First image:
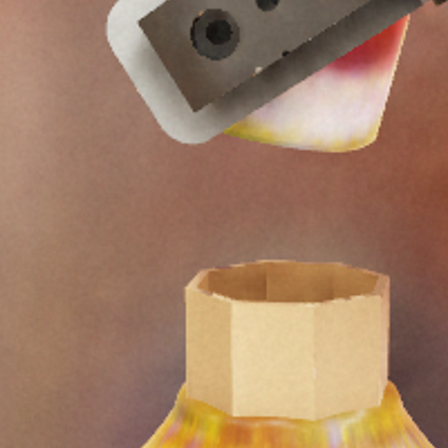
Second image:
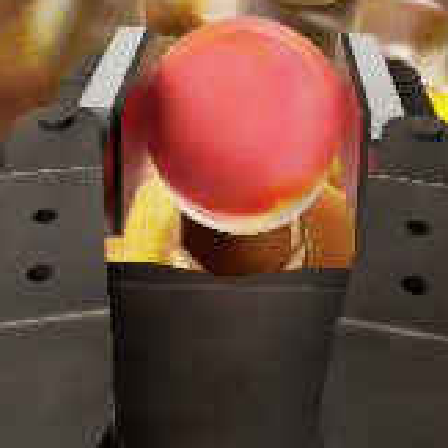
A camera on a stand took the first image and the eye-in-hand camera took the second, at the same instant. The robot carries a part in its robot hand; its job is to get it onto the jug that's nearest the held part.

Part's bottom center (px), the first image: [252, 114]
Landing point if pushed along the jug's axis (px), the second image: [241, 194]
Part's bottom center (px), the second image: [243, 138]
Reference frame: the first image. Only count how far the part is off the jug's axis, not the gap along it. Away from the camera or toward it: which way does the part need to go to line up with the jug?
toward
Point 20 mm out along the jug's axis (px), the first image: [288, 146]
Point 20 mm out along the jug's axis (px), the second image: [241, 174]
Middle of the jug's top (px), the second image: [239, 218]
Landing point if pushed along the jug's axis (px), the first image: [252, 279]
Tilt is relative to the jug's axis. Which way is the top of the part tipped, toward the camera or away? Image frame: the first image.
toward
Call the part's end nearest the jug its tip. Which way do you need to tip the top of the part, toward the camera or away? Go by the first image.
away
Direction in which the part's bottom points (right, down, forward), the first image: [-0.20, 0.92, 0.34]
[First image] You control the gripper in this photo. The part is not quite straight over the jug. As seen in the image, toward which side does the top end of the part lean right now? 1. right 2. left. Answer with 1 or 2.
1
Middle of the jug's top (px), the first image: [287, 281]
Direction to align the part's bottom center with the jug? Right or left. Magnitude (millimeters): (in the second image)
Left, 0.2 mm
